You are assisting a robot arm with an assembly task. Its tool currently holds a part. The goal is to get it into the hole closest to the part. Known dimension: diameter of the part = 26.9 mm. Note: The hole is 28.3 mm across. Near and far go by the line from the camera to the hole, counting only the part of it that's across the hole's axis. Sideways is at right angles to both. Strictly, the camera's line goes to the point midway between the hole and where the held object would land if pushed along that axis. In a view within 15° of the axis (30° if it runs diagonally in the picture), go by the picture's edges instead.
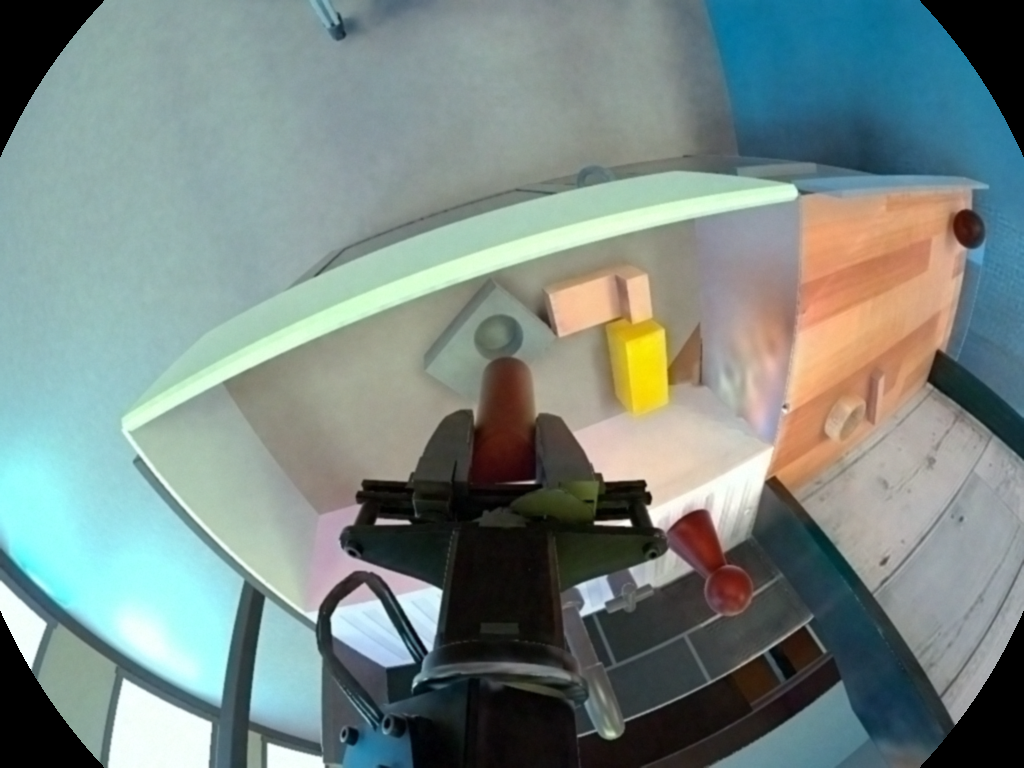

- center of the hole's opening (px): [498, 338]
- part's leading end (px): [507, 379]
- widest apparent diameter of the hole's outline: 50 px
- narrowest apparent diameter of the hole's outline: 45 px
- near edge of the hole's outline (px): [489, 316]
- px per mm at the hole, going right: 1.8
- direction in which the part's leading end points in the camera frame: [0.00, -0.50, 0.87]
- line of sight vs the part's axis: 29.2°
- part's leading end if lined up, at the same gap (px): [508, 356]
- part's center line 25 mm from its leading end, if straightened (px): [518, 404]
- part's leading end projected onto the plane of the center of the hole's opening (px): [498, 359]

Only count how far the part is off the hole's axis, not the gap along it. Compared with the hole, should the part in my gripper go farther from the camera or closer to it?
It should go closer to the camera.

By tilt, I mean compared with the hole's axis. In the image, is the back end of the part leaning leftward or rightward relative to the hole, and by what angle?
Leftward, 11.9°

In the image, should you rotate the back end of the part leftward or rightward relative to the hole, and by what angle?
Rightward, 11.9°
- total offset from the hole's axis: 13.1 mm
